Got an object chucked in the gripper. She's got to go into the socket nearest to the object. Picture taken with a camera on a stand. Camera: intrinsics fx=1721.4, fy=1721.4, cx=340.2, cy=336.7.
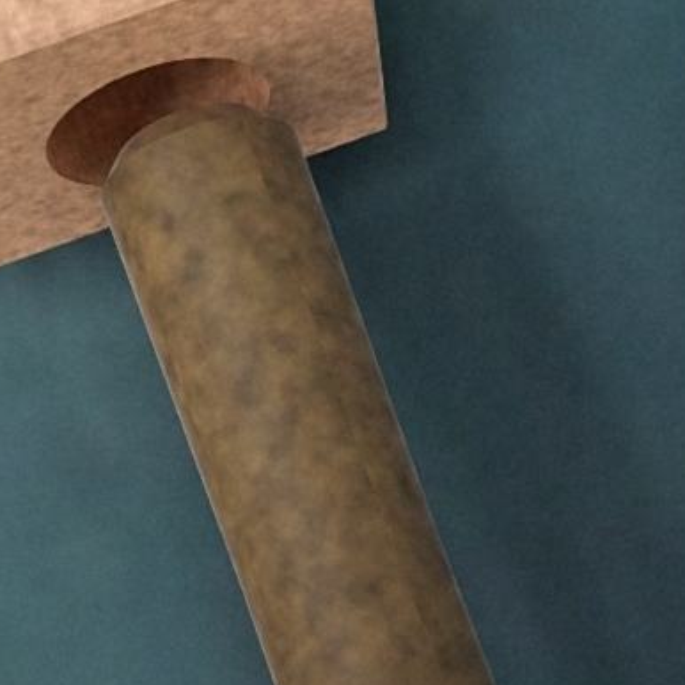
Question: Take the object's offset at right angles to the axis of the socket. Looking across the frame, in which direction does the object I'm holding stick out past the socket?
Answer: To the right.
